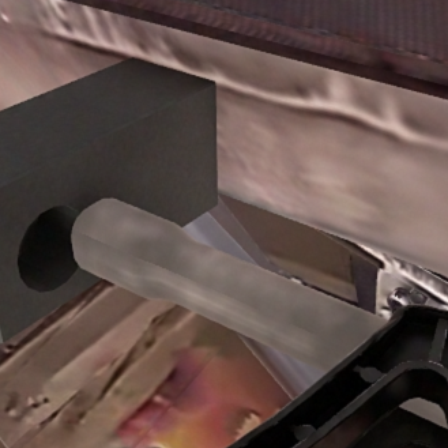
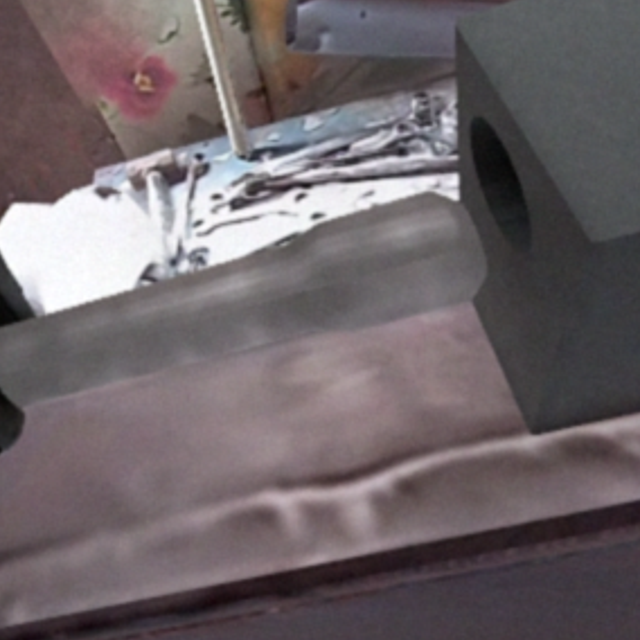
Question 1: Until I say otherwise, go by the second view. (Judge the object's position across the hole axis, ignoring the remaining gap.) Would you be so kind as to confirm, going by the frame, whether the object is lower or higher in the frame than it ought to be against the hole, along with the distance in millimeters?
Lower, 5.6 mm
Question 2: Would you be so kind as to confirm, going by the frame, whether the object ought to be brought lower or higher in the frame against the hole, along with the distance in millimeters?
Higher, 5.6 mm
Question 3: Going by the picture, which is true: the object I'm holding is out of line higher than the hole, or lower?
lower
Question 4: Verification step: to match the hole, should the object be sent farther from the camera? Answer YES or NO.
NO
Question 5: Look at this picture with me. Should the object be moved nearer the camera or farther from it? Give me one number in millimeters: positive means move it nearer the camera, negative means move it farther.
+3.5 mm
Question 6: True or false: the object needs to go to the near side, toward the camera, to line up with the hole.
True
